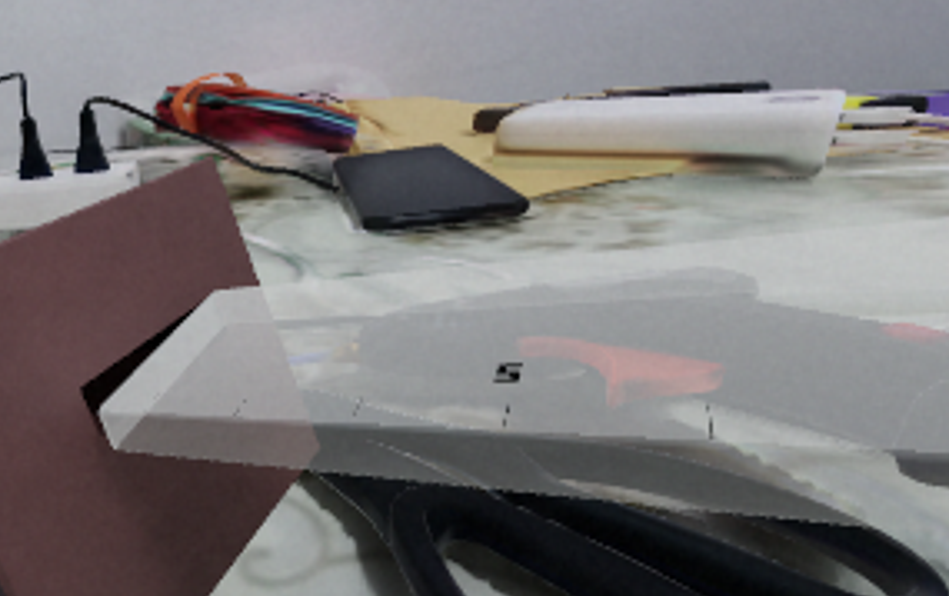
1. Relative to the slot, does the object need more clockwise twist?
Yes.
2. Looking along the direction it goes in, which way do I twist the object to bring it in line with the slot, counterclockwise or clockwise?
Twist it 7° clockwise.
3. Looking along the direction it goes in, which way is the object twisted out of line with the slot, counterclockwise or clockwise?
It's twisted 7° counterclockwise out of line.
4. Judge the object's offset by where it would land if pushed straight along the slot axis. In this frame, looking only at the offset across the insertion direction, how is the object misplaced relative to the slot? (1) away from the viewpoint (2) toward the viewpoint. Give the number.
2
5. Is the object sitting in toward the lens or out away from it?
in
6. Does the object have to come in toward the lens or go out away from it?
out
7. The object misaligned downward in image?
Yes
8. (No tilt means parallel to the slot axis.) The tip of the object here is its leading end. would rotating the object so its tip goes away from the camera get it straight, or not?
yes
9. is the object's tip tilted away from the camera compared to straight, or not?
no
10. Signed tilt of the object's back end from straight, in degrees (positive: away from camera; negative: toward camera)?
+4°
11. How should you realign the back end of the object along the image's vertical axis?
Tilt it up
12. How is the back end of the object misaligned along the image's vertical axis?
Tilted down
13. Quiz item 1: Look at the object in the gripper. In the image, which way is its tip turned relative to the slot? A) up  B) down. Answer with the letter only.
A
